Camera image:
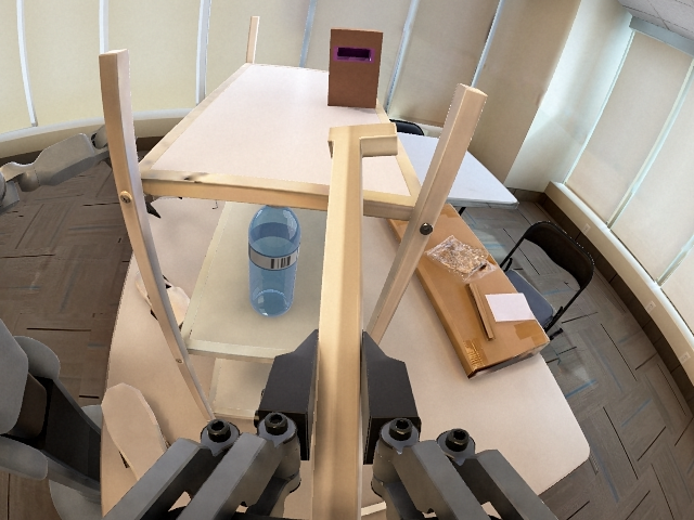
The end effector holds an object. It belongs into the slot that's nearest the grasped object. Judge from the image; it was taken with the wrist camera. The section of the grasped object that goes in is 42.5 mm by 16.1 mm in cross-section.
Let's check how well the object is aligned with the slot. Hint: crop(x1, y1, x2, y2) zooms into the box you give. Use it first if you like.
crop(190, 0, 600, 410)
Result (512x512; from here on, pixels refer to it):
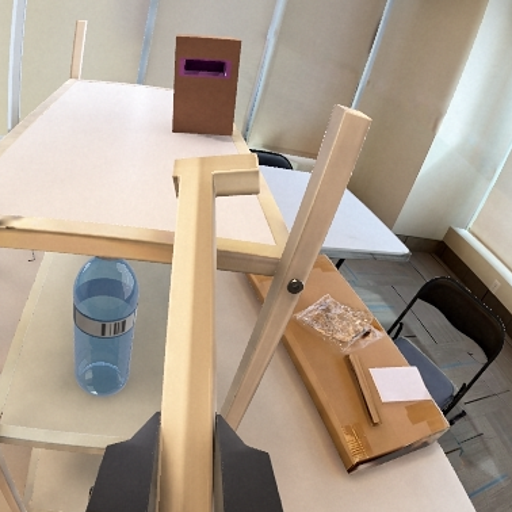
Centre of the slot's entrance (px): (205, 68)
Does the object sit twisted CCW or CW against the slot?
It sits twisted 10.2° CCW.
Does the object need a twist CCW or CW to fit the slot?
It needs a 10.2° twist CW.
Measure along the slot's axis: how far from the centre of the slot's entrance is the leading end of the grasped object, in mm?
Unclear from nearly end-on: roughly 216 to 262 mm. A side view would help.
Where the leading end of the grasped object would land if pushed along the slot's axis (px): (205, 85)
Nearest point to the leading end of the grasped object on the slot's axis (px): (215, 131)
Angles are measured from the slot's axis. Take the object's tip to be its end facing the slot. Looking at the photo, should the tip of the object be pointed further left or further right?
It should be pointed further left.
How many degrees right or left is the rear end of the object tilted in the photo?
1.5° left.
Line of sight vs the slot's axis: 7.8 degrees
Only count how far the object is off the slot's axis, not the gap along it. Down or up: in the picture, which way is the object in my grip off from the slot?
down
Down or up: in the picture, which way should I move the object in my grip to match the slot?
up
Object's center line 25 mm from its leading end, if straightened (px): (218, 186)
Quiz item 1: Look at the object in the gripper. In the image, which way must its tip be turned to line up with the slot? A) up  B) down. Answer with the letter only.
B
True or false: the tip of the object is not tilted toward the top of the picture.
False
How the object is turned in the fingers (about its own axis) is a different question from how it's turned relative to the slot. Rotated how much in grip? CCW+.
+9.5°
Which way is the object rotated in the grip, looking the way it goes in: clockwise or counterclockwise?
counterclockwise
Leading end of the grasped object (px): (216, 167)
